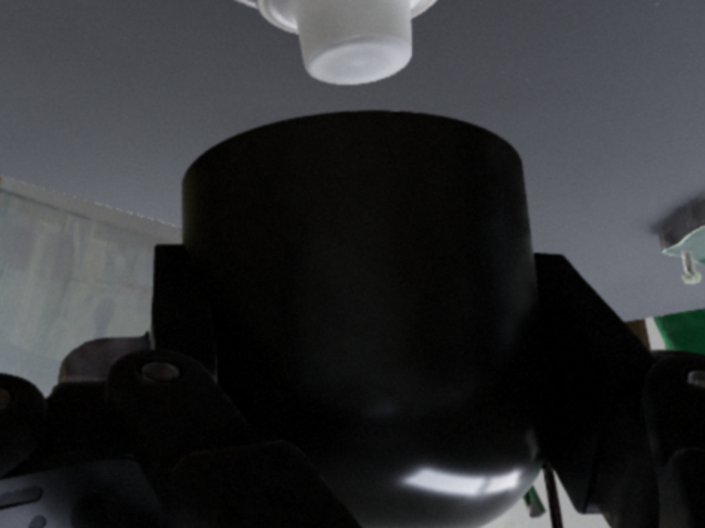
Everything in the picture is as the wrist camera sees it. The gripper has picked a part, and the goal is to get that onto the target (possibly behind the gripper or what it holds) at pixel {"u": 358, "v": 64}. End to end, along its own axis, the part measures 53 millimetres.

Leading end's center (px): (347, 185)
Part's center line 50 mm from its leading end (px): (369, 517)
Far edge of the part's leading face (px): (354, 242)
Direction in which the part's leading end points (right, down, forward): [0.02, -0.92, 0.40]
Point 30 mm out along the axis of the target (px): (377, 238)
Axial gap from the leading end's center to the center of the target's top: 22.1 mm
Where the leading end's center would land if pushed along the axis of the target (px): (334, 57)
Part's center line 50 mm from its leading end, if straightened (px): (382, 519)
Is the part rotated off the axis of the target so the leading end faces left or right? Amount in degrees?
Right, 2°
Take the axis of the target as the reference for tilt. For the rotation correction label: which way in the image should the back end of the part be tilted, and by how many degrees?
Right, 2°
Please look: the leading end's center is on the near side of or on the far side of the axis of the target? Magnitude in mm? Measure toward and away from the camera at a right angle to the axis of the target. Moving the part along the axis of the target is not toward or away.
Near side, 3.8 mm
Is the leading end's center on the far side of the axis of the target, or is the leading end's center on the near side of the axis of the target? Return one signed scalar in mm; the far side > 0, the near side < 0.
-3.8
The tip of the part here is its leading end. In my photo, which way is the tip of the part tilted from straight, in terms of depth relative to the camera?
Away from the camera
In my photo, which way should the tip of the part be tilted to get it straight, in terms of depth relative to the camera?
Toward the camera
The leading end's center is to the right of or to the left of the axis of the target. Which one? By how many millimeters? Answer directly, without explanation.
Left, 3.7 mm
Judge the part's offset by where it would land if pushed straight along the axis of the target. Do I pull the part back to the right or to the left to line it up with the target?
right
